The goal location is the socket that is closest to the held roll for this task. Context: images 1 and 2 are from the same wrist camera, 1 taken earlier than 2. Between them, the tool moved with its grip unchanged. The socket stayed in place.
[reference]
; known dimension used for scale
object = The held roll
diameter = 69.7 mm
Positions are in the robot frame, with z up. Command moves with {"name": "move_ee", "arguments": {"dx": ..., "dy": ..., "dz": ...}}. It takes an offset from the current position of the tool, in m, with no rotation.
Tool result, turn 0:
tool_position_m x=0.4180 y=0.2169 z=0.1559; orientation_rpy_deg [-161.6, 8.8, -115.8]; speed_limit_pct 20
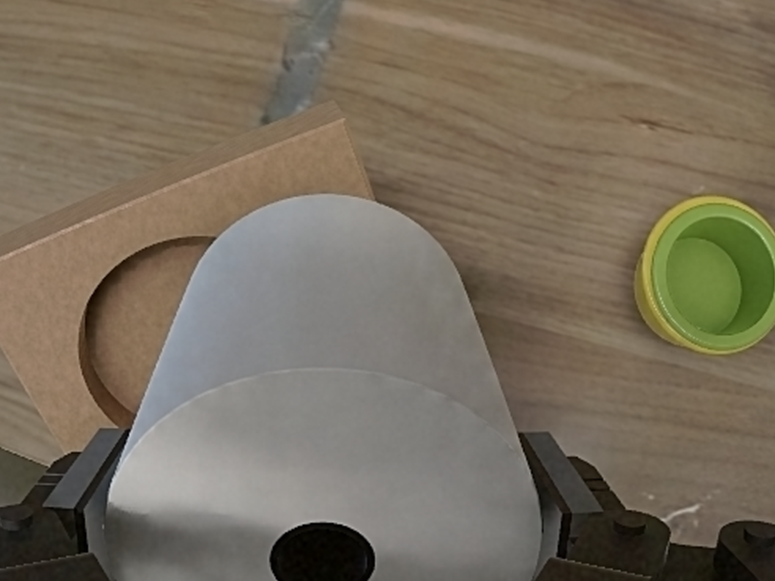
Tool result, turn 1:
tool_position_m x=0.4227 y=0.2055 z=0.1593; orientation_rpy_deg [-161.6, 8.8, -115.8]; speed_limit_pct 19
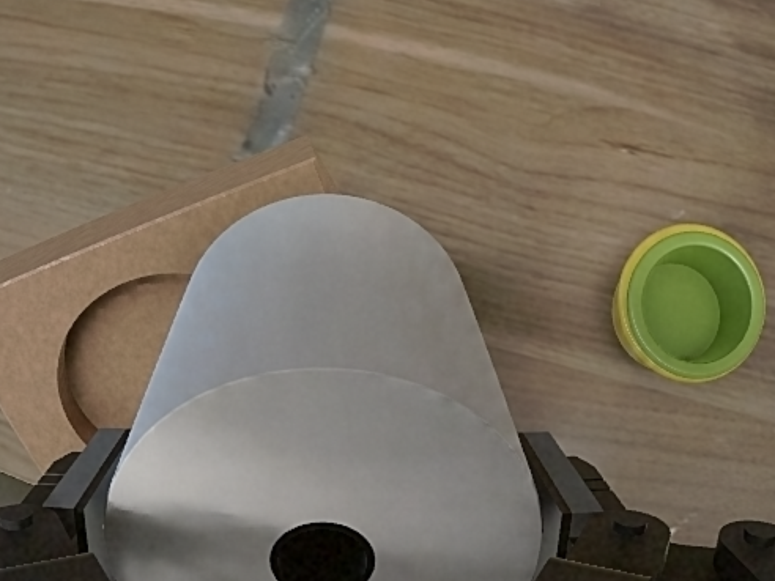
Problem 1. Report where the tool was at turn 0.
x=0.4180 y=0.2169 z=0.1559
